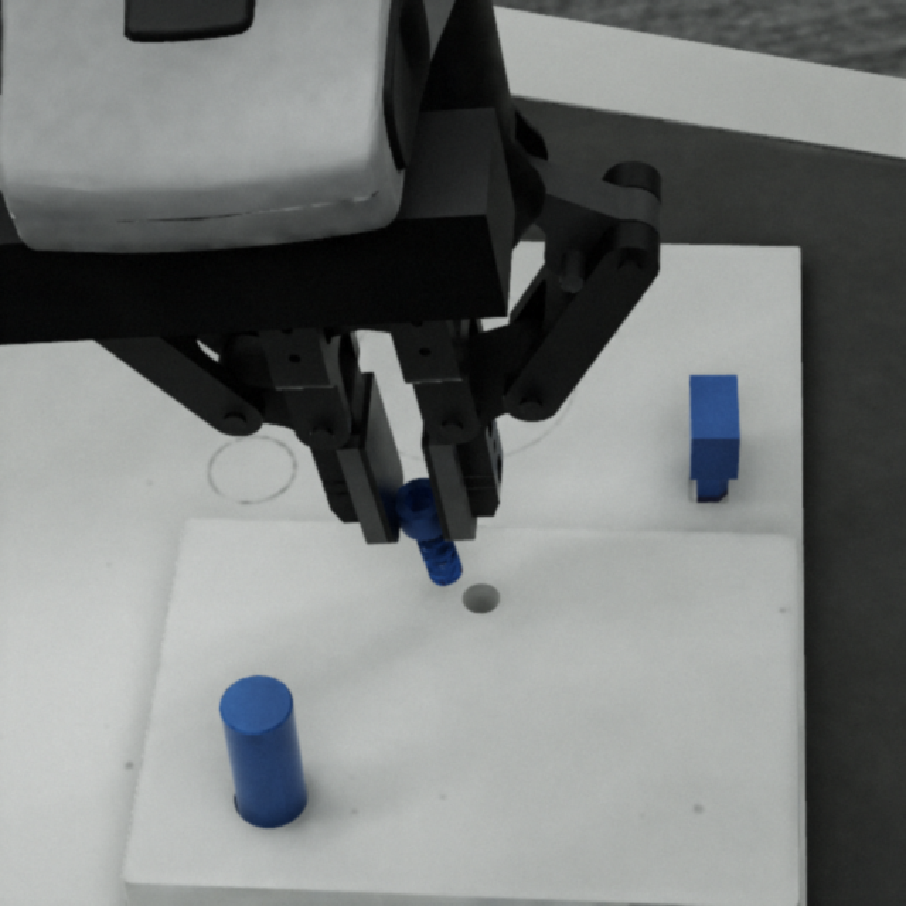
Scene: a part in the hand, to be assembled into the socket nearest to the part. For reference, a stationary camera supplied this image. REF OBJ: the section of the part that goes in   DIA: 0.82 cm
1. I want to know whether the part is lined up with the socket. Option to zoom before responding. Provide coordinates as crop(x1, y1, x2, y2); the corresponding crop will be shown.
crop(350, 470, 540, 660)
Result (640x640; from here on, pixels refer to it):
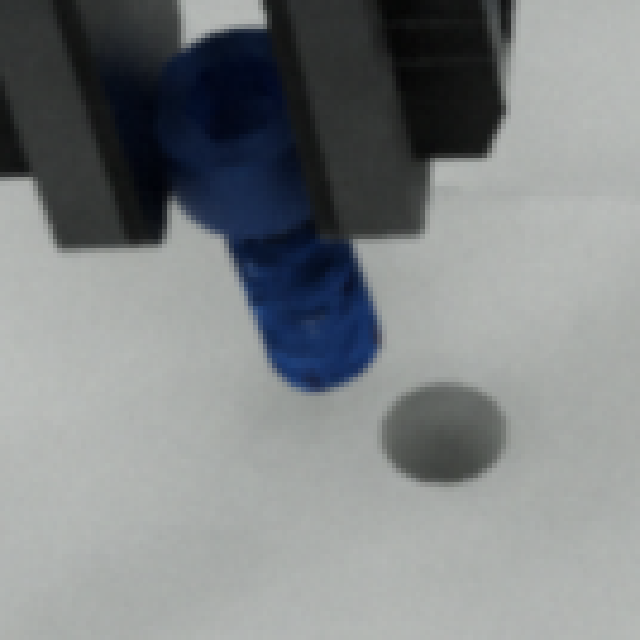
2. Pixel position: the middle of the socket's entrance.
(444, 432)
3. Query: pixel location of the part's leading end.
(325, 345)
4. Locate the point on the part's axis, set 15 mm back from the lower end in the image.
(279, 213)
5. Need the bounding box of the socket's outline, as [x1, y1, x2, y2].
[381, 383, 506, 481]
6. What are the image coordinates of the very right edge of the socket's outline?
(506, 428)
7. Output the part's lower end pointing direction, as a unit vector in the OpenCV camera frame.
[0.21, 0.64, 0.74]
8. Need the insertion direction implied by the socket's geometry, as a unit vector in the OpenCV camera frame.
[0.05, 0.65, 0.76]
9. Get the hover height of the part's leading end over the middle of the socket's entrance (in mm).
13 mm
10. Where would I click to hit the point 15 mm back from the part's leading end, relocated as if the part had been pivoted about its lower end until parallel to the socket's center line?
(315, 209)
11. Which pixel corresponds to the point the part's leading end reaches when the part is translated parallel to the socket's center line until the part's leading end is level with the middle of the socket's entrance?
(334, 457)
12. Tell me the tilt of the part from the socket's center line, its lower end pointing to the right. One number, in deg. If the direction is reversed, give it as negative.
10
